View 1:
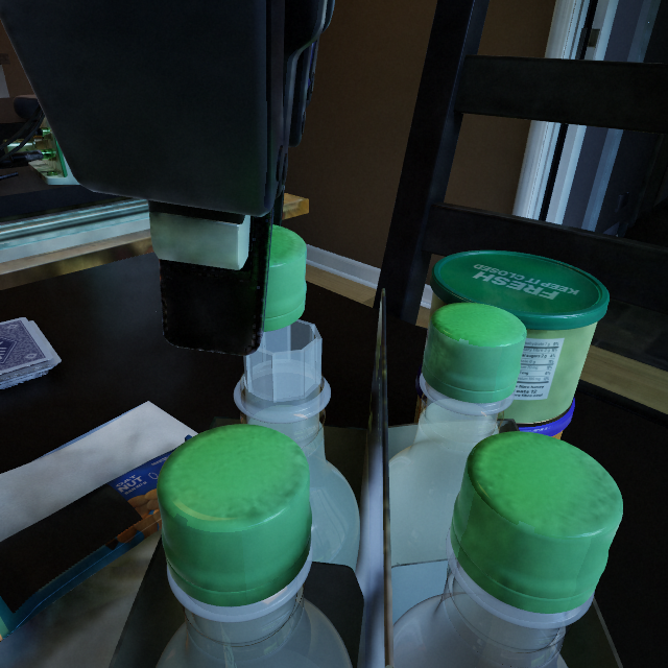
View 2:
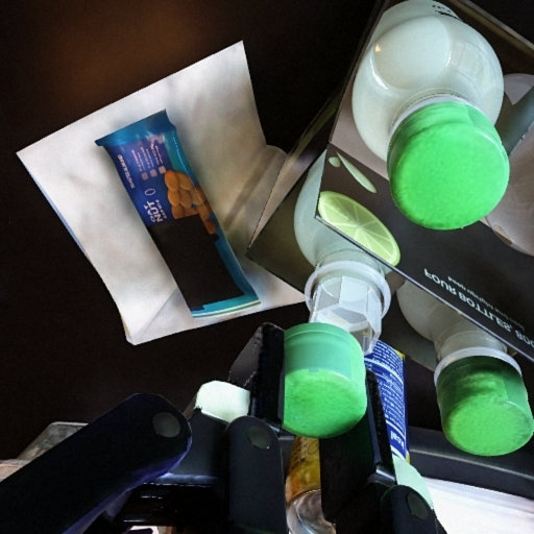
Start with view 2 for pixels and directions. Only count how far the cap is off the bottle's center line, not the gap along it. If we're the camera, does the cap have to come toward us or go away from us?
toward us
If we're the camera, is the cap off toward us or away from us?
away from us
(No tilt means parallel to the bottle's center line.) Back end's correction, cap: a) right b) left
b
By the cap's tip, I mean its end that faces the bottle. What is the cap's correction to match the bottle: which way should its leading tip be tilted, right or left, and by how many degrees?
Right, 7 degrees
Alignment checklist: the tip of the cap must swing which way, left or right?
right
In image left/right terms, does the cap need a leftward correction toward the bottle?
No
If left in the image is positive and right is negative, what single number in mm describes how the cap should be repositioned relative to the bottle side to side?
-6.3 mm
